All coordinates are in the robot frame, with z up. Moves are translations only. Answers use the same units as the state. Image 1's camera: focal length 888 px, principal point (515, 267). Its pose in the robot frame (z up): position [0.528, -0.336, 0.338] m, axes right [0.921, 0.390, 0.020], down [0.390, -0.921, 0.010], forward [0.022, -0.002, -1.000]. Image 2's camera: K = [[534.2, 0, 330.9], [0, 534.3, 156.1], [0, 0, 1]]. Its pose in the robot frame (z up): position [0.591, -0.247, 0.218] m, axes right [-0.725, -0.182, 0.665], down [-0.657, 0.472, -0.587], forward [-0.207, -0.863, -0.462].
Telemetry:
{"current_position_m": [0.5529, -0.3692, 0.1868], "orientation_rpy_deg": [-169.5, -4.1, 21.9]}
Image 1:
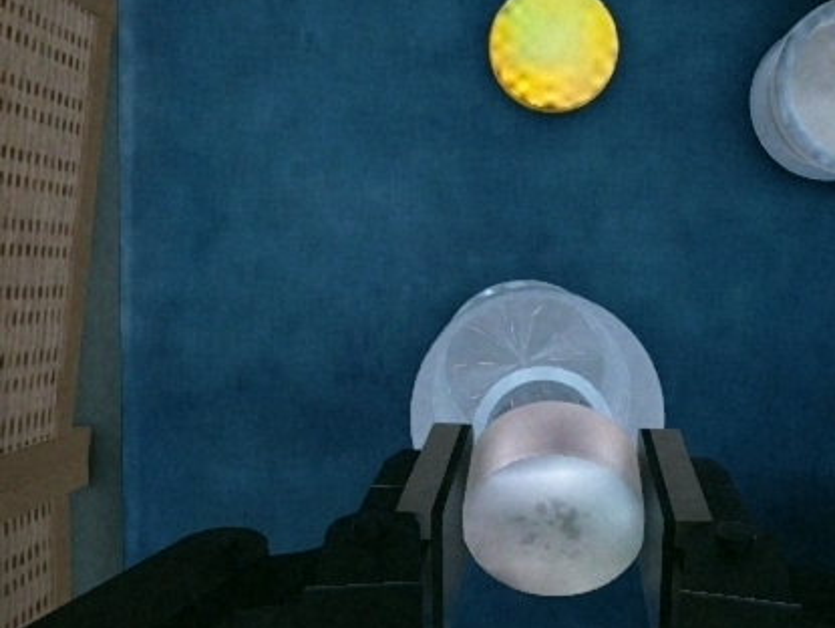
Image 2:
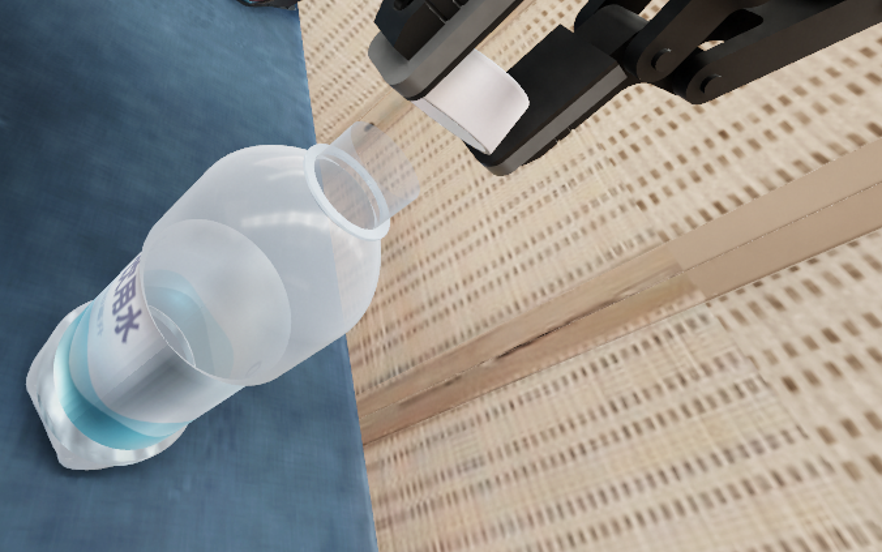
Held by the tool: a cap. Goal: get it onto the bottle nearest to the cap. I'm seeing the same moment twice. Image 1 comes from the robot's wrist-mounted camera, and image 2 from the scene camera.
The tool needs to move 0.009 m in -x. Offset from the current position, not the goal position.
[-0.0090, 0.0000, 0.0000]
